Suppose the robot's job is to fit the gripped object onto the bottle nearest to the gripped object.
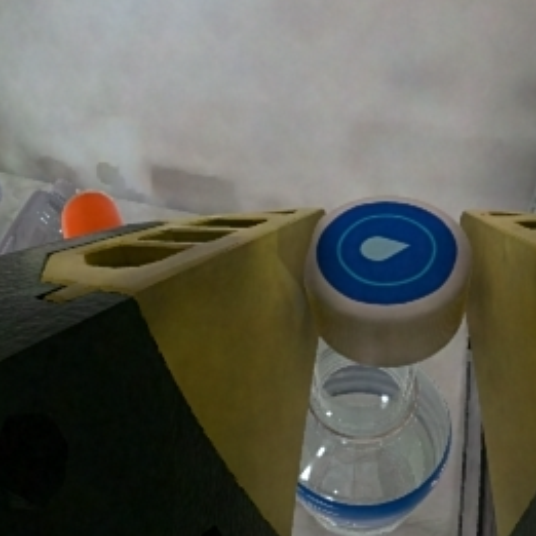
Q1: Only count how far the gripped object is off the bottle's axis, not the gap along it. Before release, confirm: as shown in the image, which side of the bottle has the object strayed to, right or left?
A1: Right
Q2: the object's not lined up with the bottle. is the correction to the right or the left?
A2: to the left
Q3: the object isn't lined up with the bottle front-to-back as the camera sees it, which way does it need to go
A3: forward, toward the camera
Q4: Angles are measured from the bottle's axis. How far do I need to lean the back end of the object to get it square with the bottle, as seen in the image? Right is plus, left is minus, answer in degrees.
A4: 4°
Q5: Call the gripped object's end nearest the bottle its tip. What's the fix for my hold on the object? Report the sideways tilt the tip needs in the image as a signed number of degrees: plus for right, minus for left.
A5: -4°
